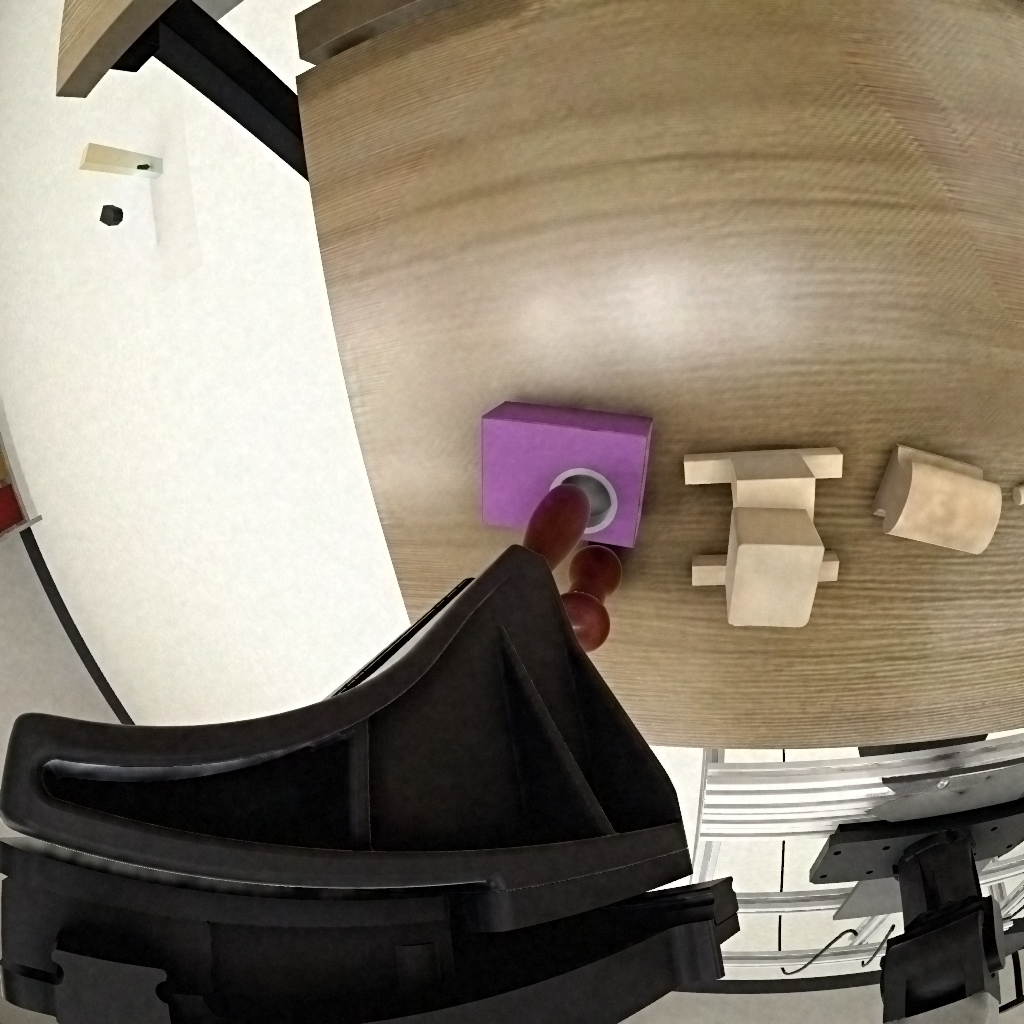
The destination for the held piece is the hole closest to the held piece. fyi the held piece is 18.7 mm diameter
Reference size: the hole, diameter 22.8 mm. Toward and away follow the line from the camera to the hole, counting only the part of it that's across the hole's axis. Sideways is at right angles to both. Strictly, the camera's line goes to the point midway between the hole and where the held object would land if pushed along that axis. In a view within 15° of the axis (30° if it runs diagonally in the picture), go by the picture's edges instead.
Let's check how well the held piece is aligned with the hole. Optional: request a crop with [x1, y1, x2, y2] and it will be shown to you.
[500, 450, 640, 590]
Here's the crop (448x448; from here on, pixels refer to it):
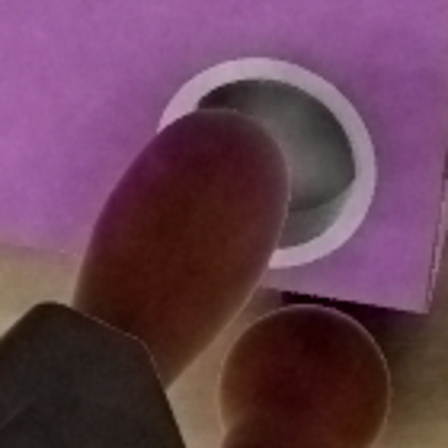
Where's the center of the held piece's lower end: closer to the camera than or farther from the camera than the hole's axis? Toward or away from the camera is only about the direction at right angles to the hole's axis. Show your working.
Leading end at (222, 170), hole at (263, 165)
Gap along the axis ≈ 8.6 mm
Pushed straight in, it lands at (238, 143)
Its miss has a component of 7.6 px closer to the camera
Scale that way ≈ 7.35 px/mm
Offset = 7.6 / 7.35 = 1.0 mm
Answer: Closer
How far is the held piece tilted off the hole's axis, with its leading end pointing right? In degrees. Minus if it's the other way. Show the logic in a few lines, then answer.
Leading end at (222, 170)
30 mm back along its center line: (157, 287)
If it were straight, that would be at (157, 285)
The difference has a component of 0.2 px right
At about 9.82 px/mm, that's 0.2 / 9.82 = 0.0 mm
Its tail end leans asin(0.0 / 30) = 0° that way
Answer: 0
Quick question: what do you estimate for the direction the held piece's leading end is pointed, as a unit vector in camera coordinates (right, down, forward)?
[0.32, -0.41, 0.85]
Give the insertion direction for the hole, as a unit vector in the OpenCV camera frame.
[0.32, -0.41, 0.86]
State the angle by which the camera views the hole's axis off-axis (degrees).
26 degrees
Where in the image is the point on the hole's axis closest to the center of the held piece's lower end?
(249, 193)
